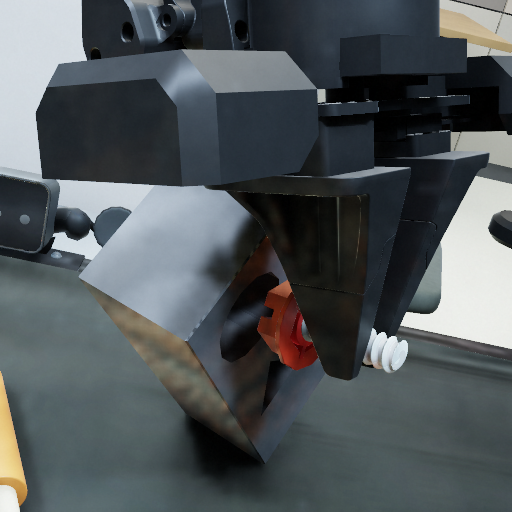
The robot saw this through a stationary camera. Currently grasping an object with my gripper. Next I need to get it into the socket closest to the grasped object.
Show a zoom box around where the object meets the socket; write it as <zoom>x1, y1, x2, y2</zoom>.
<zoom>100, 202, 410, 512</zoom>
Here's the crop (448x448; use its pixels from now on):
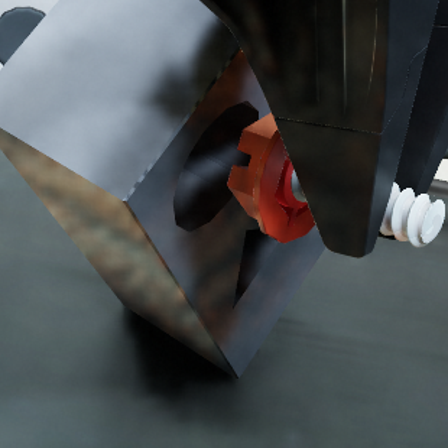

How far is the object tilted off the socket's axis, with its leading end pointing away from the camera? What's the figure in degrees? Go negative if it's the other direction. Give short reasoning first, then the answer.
If it were straight, the object would be seen about 68° from end-on
It's seen about 55° from end-on
Its back end leans 68 - 55 = 13° towards the camera, so its leading end points away from the camera
=> 13

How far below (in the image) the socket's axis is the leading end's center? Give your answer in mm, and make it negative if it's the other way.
-6.6

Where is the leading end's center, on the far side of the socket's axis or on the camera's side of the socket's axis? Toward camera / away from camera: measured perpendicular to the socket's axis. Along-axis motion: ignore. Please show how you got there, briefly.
Leading end at [262, 160], socket at [218, 167]
Gap along the axis ≈ 6.0 mm
Pushed straight in, it lands at [243, 150]
Its miss has a component of 13.7 px away from the camera
Scale that way ≈ 1.64 px/mm
Offset = 13.7 / 1.64 = 8.4 mm
=> far side

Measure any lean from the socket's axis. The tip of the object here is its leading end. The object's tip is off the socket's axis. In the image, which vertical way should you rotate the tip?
Up

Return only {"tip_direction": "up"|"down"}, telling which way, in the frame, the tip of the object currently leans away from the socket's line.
{"tip_direction": "down"}
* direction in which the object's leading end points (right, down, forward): [-0.75, -0.24, 0.62]
